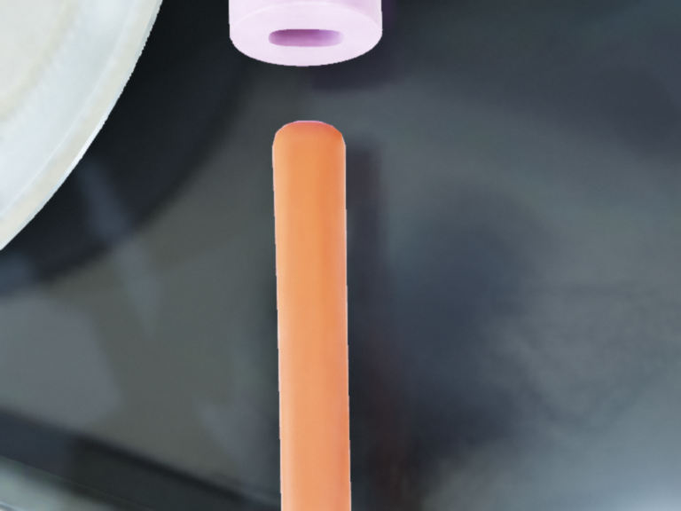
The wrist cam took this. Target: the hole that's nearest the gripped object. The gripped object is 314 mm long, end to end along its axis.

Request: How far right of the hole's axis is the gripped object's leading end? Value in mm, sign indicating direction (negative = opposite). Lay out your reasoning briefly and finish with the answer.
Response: Leading end at (308, 124), hole at (306, 38)
Gap along the axis ≈ 20.7 mm
Pushed straight in, it lands at (305, 38)
Its miss has a component of 1.1 px left
Scale that way ≈ 4.31 px/mm
Offset = 1.1 / 4.31 = 0.3 mm
So: -0.3

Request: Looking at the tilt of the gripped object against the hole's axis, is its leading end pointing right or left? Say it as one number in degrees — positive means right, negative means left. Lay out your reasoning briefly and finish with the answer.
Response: Leading end at (308, 124)
50 mm back along its center line: (312, 340)
If it were straight, that would be at (316, 344)
The difference has a component of 3.7 px left
At about 4.66 px/mm, that's 3.7 / 4.66 = 0.8 mm
Its back end leans asin(0.8 / 50) = 1° that way, so its leading end points right
So: 1

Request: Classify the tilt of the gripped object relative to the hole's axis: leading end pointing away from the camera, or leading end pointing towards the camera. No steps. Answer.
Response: away

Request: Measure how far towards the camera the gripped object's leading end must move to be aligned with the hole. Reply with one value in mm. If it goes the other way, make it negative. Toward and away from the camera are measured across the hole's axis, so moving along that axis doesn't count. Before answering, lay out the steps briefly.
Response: Leading end at (308, 124), hole at (306, 38)
Gap along the axis ≈ 20.7 mm
Pushed straight in, it lands at (305, 38)
Its miss has a component of 0.3 px away from the camera
Scale that way ≈ 1.75 px/mm
Offset = 0.3 / 1.75 = 0.2 mm
So: 0.2
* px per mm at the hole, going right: 4.3
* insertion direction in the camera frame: [-0.04, -0.99, 0.13]
